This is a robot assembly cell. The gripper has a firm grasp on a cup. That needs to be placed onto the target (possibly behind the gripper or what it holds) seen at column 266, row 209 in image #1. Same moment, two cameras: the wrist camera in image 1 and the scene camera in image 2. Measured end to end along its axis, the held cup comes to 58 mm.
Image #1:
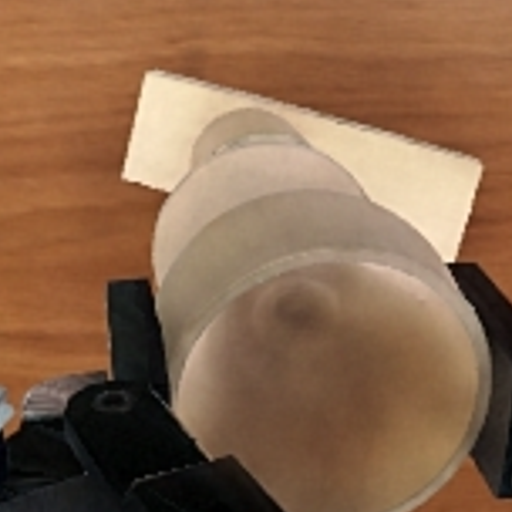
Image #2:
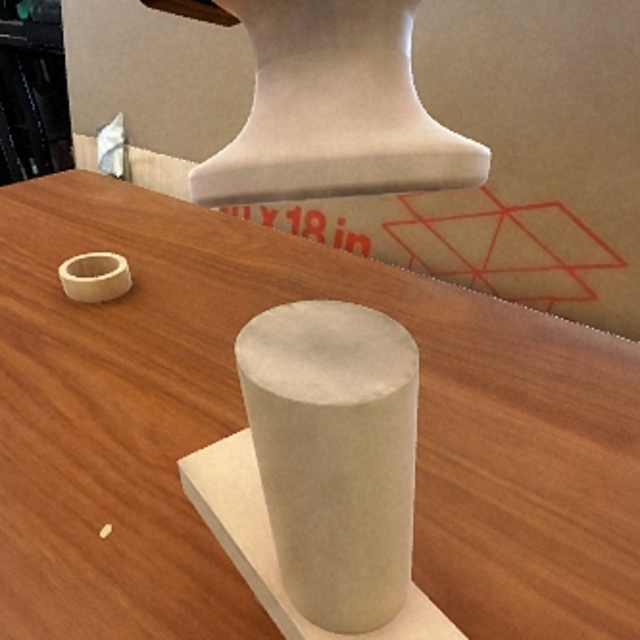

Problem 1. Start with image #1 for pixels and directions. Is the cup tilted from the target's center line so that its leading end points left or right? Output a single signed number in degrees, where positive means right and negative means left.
-16
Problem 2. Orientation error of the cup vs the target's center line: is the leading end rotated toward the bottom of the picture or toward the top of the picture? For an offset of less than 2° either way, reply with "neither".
Up
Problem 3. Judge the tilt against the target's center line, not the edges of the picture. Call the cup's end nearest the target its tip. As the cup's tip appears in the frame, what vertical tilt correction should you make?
Tip tilted down
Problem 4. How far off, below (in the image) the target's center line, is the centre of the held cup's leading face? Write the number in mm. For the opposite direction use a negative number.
3.2
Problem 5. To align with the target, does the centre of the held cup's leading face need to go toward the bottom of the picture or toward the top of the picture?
Up
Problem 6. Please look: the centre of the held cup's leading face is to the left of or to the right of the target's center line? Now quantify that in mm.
2.3 mm right
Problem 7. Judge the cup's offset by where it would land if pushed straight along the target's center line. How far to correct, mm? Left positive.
2.3 mm
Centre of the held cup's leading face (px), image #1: (265, 246)
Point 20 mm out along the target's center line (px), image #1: (254, 226)
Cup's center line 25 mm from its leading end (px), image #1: (289, 304)
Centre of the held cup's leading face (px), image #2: (336, 198)
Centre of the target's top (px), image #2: (326, 344)
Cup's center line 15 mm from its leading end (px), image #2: (332, 74)
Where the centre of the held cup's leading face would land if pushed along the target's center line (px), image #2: (327, 332)
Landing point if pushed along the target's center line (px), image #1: (277, 225)
